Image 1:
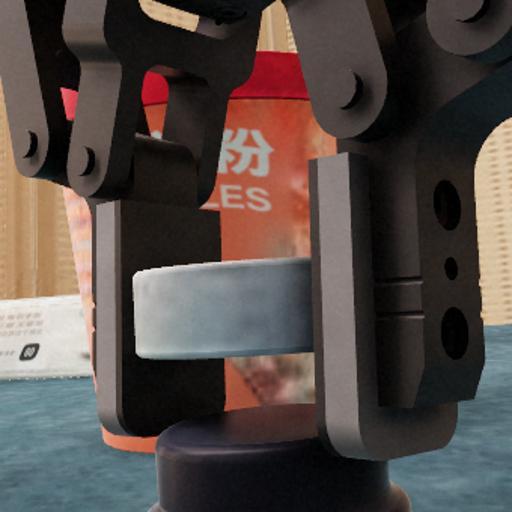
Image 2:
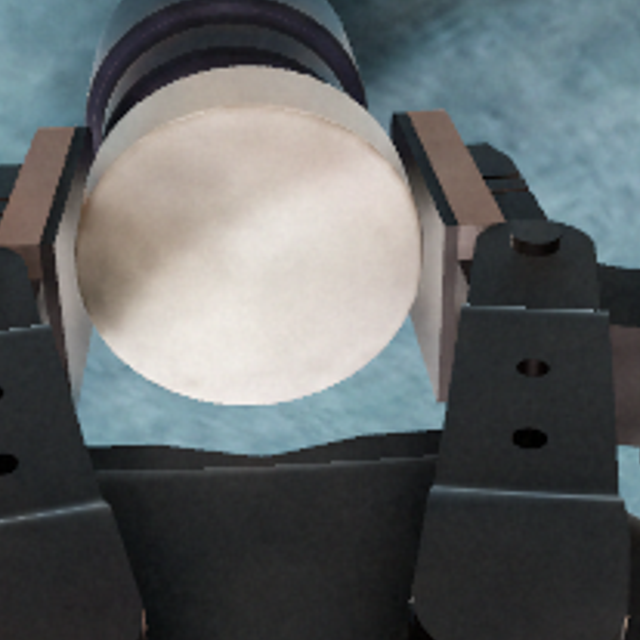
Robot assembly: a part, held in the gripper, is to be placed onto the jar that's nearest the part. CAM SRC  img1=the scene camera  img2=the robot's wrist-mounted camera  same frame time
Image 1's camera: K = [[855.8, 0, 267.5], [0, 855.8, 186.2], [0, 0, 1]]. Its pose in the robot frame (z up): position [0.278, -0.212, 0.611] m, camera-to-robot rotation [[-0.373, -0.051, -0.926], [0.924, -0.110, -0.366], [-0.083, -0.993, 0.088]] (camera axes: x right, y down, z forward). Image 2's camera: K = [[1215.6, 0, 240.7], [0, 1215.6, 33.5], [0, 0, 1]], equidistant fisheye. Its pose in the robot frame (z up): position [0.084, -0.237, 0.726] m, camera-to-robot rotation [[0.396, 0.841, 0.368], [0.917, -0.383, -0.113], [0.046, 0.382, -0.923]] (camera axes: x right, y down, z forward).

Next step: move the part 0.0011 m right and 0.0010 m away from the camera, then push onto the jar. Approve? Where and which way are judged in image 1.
Not yet. That move goes the wrong way. Swing the part's back end 3° towards the camera, pivoting on its leading end. Move the part 0.0011 m left and 0.0010 m away from the camera. Then guide it straight on.
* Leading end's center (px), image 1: [270, 347]
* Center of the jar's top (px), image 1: [268, 421]
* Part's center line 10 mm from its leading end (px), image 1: [266, 281]
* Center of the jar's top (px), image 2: [230, 173]
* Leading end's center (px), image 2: [246, 216]
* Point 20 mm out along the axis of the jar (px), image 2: [237, 256]
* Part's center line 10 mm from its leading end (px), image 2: [249, 257]
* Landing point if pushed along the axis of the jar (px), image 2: [242, 172]
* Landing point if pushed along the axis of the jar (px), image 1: [276, 422]
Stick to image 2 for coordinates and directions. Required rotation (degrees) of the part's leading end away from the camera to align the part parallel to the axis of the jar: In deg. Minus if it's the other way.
-3
